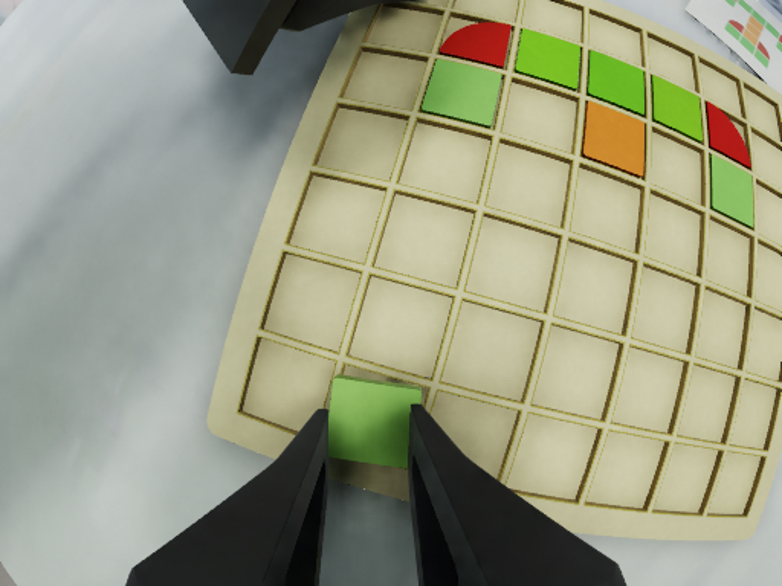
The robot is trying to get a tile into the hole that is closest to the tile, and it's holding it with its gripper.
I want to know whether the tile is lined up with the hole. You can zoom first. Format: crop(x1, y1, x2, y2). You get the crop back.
crop(290, 340, 460, 510)
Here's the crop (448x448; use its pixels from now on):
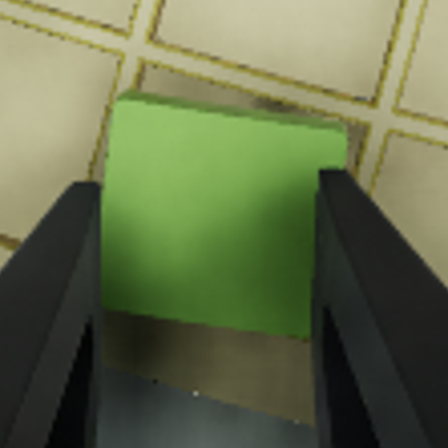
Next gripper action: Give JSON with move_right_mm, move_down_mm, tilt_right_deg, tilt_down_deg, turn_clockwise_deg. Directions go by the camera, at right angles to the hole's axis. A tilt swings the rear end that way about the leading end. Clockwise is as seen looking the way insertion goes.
{"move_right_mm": 0.2, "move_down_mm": -0.2, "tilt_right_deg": -3, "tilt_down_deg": -12, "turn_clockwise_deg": 7}
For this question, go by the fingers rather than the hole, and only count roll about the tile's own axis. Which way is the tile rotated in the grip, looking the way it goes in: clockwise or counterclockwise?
clockwise
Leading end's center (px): (217, 211)
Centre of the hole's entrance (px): (223, 202)
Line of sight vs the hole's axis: 11°
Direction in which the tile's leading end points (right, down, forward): [0.01, -0.07, 1.00]
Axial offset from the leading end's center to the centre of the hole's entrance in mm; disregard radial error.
Unclear from nearly end-on: about 1 to 14 mm. A side view would settle it.
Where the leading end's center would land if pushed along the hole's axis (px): (221, 204)
